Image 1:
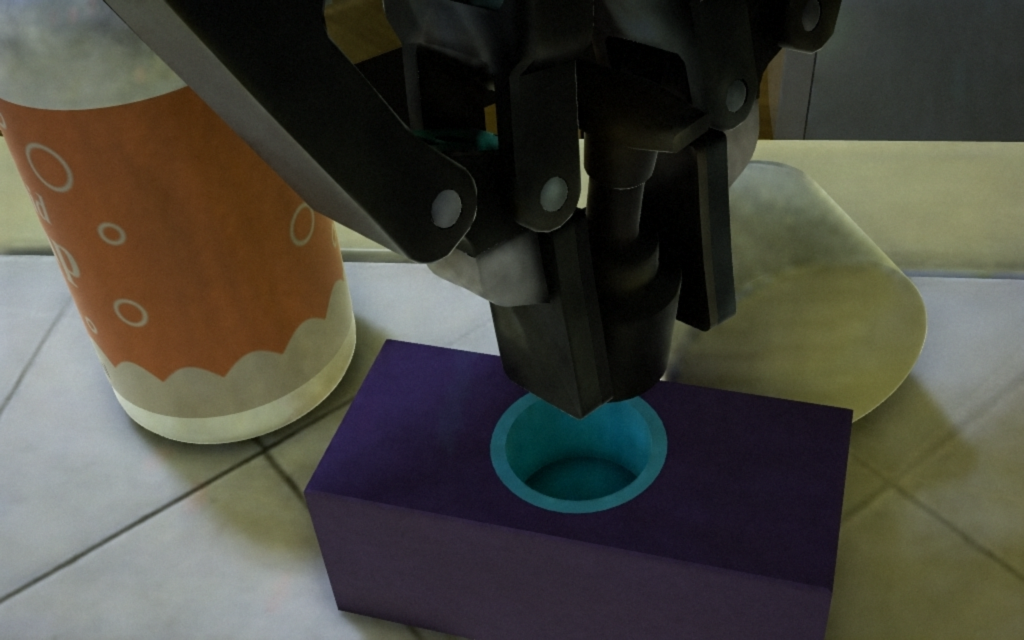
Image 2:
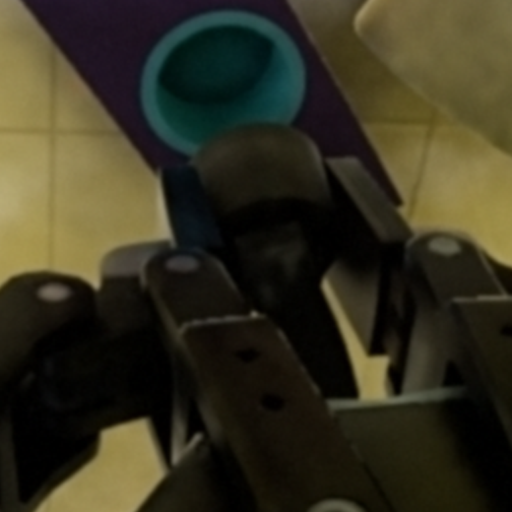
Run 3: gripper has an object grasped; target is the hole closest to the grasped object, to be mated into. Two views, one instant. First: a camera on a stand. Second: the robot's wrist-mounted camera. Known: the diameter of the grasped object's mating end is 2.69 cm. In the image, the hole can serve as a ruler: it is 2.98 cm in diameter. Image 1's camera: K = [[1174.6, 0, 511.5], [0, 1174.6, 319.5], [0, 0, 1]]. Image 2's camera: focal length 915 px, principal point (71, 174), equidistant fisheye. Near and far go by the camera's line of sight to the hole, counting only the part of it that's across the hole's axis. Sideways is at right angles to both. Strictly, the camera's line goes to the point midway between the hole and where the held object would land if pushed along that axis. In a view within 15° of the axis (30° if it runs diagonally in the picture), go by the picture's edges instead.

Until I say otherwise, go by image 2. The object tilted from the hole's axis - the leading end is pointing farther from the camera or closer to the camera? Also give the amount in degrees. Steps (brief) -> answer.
If it were straight, the object would be seen about 33° from end-on
It's seen about 42° from end-on
Its back end leans 42 - 33 = 9° farther from the camera, so its leading end points closer to the camera
Answer: Closer, 9°
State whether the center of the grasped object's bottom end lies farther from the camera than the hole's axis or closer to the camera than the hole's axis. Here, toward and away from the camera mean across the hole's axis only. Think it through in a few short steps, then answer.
Image 2: leading end at (252, 175), hole at (223, 88)
Image 1: leading end at (597, 348), hole at (578, 443)
Let g be the gap along the axis, d the offset away from image 2's camera, and s the offset to the right in image 2
s ≈ 0.2 mm
In image 2 it looks 17.5 mm out along the axis: 0.47 g + 0.89 d = 17.5
In image 1 it looks 17.2 mm out along the axis: 0.67 g - 0.38 d + 0.63 s = 17.2
Solving: g = 28.2 mm, d = 4.8 mm
Answer: Farther
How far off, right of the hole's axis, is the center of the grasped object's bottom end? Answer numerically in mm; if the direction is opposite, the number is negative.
0.2
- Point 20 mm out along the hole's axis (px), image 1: (574, 371)
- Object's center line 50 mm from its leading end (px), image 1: (630, 131)
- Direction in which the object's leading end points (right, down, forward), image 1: [-0.05, 0.68, 0.73]
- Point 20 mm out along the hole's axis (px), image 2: (238, 133)
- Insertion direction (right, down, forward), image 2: [0.01, -0.53, 0.85]
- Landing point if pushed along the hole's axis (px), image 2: (231, 107)
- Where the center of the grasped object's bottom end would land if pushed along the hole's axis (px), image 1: (600, 450)
